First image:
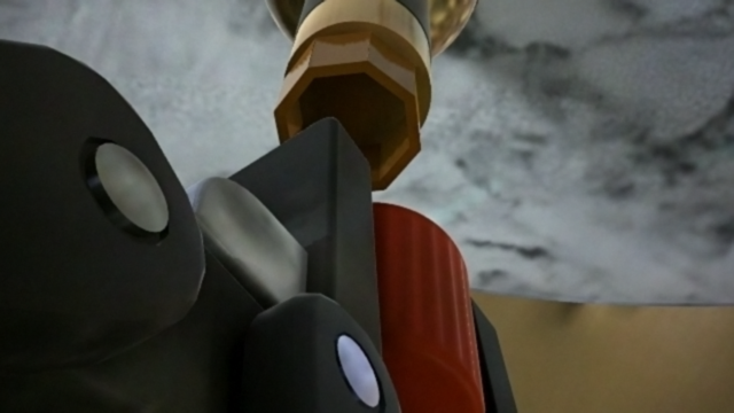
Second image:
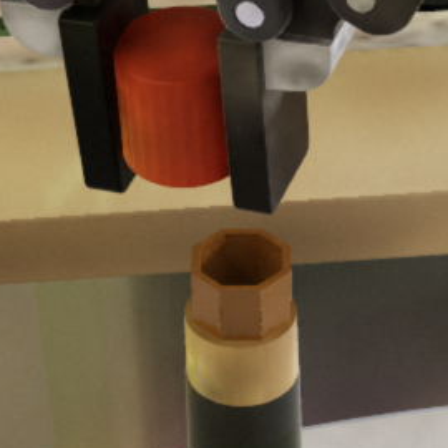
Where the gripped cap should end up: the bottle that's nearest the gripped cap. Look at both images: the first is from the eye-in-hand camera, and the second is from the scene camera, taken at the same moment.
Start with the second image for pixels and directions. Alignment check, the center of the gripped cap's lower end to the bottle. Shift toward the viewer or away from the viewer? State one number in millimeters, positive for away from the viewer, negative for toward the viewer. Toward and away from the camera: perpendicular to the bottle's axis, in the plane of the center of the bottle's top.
-7

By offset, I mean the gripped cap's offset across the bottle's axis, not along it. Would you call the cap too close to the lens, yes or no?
No

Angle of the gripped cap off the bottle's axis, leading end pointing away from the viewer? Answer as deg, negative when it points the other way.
3.8

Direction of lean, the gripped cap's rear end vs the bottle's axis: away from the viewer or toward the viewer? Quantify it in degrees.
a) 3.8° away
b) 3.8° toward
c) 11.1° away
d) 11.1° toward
b

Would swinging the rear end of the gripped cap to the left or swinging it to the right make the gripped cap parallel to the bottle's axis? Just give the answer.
Right

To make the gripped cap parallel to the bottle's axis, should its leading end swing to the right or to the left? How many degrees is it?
Left, 2.9°
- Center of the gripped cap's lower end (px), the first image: [366, 295]
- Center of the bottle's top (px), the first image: [348, 132]
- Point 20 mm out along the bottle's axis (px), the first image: [338, 210]
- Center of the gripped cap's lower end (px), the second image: [187, 145]
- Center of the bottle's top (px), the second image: [240, 258]
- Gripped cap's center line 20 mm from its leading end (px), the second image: [176, 53]
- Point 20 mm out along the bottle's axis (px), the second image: [237, 168]
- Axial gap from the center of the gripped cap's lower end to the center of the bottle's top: 20 mm
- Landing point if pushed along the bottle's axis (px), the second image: [192, 236]
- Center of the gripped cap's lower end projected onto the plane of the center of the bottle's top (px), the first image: [371, 206]
